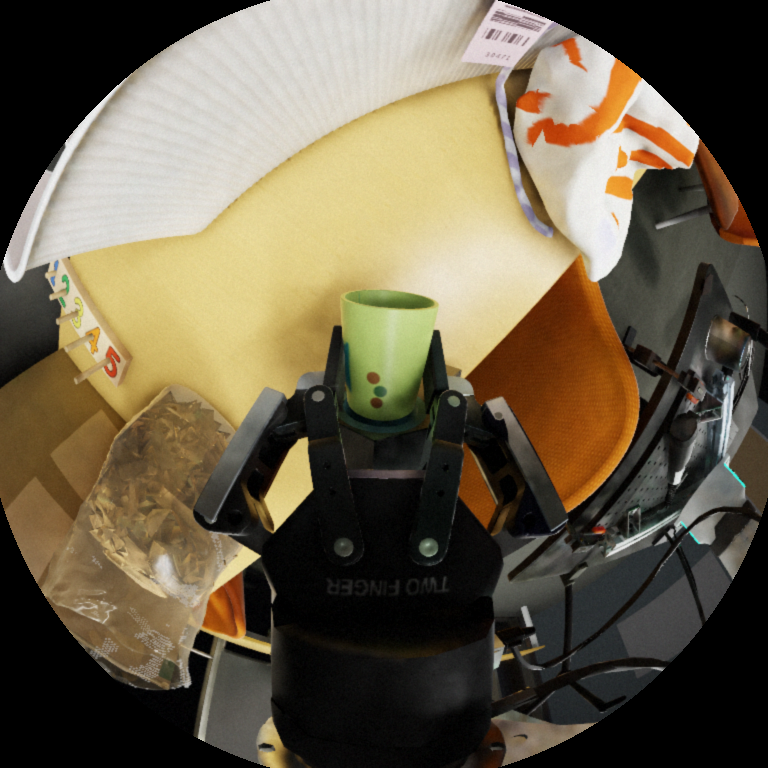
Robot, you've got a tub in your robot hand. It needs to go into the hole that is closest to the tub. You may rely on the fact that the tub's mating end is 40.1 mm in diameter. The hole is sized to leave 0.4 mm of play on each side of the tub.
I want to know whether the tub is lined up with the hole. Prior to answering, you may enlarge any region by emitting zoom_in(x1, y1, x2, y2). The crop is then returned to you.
zoom_in(250, 250, 480, 480)
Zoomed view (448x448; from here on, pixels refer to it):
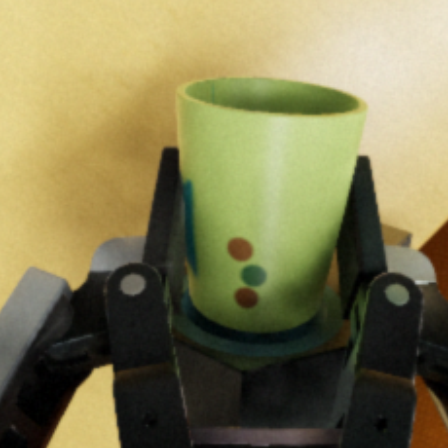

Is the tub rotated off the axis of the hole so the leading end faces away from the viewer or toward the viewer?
away

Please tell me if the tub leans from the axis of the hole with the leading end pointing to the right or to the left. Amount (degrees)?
0°

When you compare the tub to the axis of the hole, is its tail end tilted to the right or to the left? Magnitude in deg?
0°

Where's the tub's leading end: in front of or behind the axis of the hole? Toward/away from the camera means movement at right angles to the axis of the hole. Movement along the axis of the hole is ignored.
in front
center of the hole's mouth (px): (254, 302)
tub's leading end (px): (255, 295)
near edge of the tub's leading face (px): (252, 334)
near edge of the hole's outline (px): (251, 343)
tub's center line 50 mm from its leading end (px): (270, 115)
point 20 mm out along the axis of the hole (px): (259, 237)
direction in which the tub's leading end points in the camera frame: [-0.07, 0.87, 0.48]
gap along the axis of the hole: 3.5 mm
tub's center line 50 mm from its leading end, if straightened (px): (269, 113)
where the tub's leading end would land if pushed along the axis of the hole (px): (254, 306)
